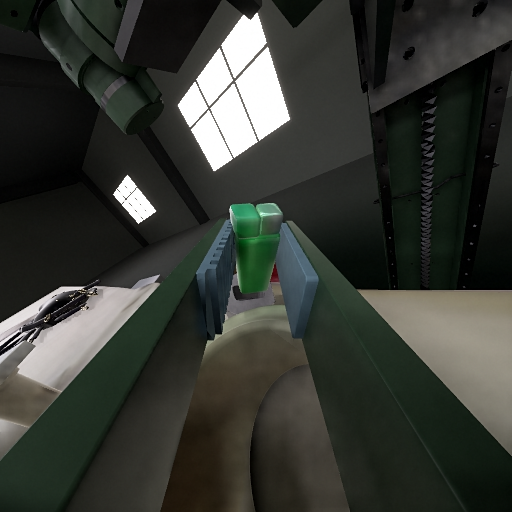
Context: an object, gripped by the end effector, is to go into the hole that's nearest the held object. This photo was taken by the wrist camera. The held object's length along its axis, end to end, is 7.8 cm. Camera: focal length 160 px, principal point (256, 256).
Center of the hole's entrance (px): (248, 291)
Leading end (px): (252, 287)
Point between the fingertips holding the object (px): (255, 243)
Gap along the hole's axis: 3.6 mm
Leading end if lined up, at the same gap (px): (248, 289)
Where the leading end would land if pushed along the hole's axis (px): (252, 289)
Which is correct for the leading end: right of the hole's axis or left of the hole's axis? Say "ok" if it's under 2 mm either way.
Right
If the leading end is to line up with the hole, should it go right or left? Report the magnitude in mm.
3.4 mm left
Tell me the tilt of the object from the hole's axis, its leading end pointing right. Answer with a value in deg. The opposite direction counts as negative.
-1
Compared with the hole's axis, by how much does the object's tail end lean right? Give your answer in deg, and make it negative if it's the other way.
1
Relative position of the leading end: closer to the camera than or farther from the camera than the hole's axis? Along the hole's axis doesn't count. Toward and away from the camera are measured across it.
Farther
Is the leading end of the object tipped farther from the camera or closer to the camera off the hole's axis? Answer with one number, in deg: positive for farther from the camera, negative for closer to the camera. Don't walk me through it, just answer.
0
